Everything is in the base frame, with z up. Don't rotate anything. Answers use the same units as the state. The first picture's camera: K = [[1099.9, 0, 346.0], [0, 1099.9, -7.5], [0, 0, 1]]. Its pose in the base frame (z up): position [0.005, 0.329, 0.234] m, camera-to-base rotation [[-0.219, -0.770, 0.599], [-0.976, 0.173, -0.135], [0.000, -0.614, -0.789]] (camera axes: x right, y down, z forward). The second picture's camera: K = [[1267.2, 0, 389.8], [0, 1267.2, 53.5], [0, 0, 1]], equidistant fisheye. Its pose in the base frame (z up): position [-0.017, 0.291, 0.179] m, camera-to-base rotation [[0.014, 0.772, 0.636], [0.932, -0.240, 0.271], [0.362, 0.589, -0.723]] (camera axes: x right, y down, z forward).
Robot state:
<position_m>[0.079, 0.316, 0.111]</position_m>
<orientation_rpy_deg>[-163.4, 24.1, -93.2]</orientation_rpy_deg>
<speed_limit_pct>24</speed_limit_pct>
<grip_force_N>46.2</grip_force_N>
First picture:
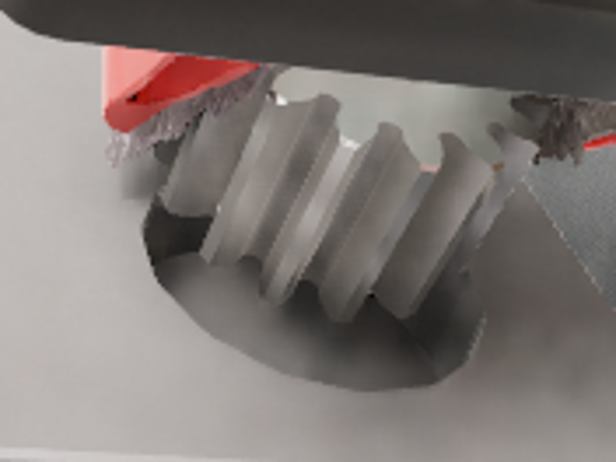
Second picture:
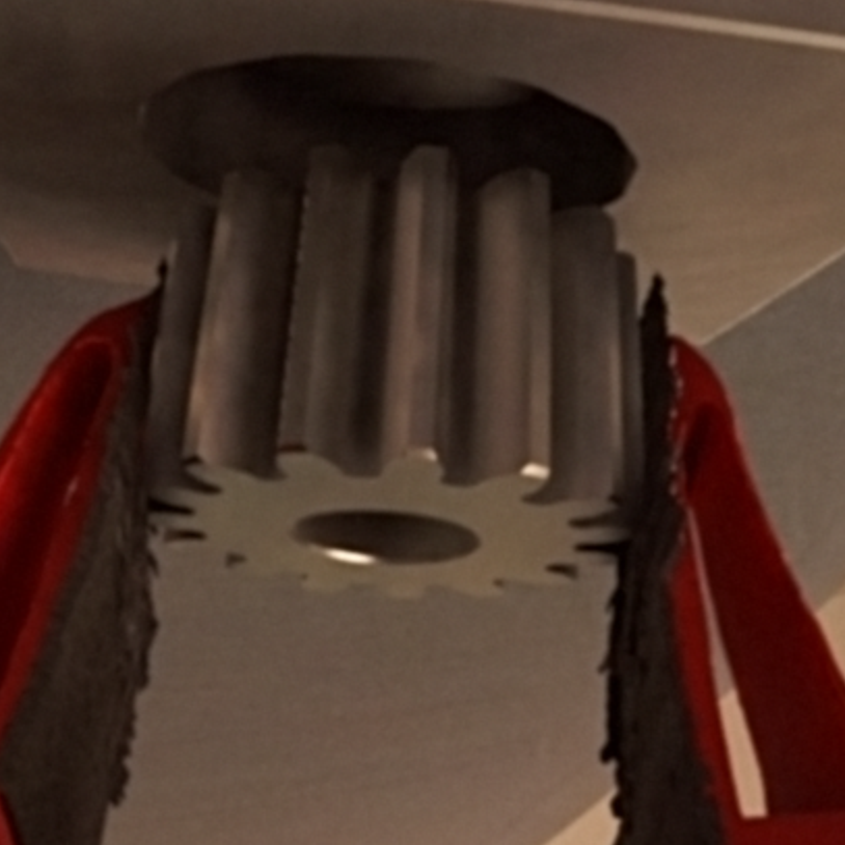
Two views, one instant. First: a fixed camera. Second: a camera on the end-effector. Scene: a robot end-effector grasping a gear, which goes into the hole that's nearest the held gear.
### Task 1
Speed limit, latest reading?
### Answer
24%
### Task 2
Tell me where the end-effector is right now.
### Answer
[0.079, 0.316, 0.111]
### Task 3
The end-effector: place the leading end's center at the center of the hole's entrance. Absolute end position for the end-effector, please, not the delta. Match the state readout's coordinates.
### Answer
[0.072, 0.317, 0.104]
